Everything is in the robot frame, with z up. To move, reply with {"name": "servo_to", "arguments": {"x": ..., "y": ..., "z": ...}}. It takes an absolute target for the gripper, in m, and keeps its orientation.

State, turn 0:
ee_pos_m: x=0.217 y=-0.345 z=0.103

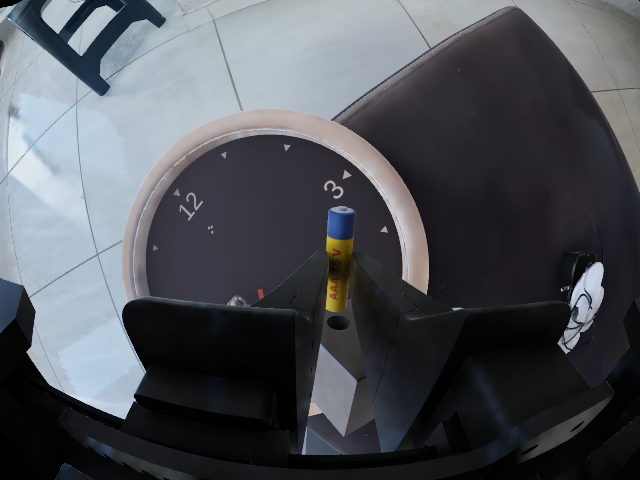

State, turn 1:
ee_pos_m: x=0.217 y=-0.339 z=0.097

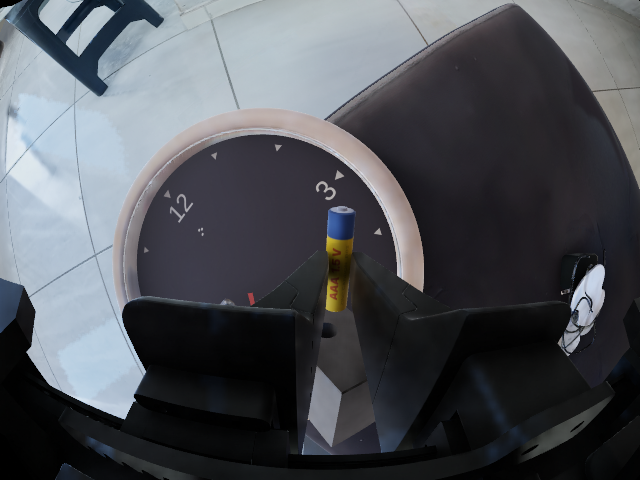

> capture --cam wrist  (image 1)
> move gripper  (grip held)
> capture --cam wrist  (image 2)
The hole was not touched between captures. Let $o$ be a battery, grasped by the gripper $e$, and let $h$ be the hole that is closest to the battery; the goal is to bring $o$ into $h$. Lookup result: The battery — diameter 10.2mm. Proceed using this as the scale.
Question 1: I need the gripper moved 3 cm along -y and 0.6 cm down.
{"name": "servo_to", "arguments": {"x": 0.217, "y": -0.369, "z": 0.091}}

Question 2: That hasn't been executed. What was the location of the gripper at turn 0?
x=0.217 y=-0.345 z=0.103

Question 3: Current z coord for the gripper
0.097
